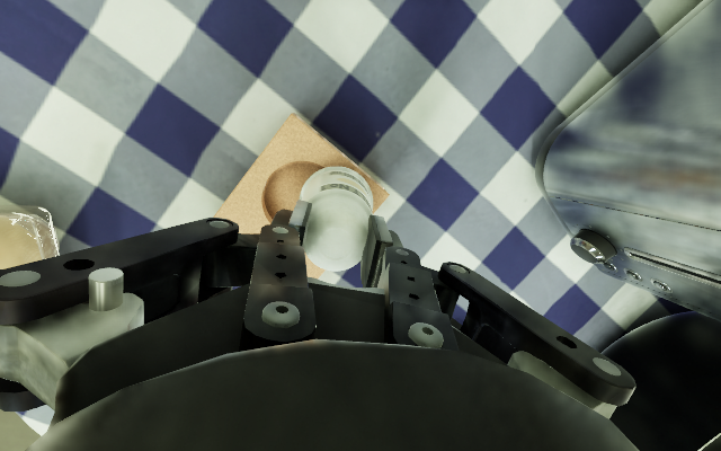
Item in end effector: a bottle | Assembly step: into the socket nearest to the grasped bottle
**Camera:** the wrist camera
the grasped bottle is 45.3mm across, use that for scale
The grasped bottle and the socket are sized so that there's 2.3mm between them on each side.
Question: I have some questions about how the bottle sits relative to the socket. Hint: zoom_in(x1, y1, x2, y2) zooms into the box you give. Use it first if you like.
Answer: zoom_in(270, 100, 500, 330)
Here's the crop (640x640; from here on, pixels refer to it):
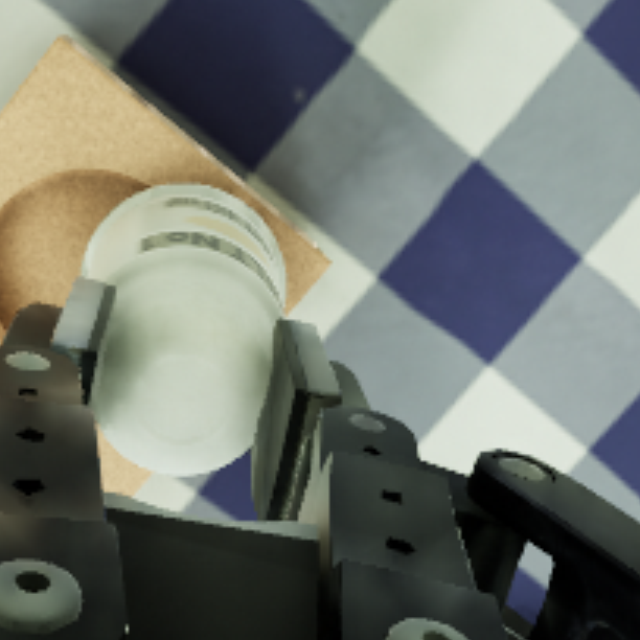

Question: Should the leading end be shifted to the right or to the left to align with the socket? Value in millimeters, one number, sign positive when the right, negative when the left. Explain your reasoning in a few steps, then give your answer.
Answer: Leading end at (184, 284), socket at (91, 281)
Gap along the axis ≈ 2.6 mm
Pushed straight in, it lands at (183, 281)
Its miss has a component of 91.7 px to the right
Scale that way ≈ 4.5 px/mm
Offset = 91.7 / 4.5 = 20.4 mm
=> -20.4

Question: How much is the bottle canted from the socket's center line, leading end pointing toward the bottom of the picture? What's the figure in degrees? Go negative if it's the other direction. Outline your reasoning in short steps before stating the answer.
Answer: Leading end at (184, 284)
50 mm back along its center line: (182, 355)
If it were straight, that would be at (203, 358)
The difference has a component of 3.5 px toward the top of the picture
At about 5.46 px/mm, that's 3.5 / 5.46 = 0.6 mm
Its back end leans asin(0.6 / 50) = 1° that way, so its leading end points toward the bottom of the picture
=> 1

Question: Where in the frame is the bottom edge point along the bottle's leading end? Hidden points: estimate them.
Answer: (186, 380)

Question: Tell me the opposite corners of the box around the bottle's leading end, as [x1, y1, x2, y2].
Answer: [81, 182, 285, 380]

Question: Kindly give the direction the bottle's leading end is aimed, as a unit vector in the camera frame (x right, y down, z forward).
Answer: [-0.06, -0.31, 0.95]
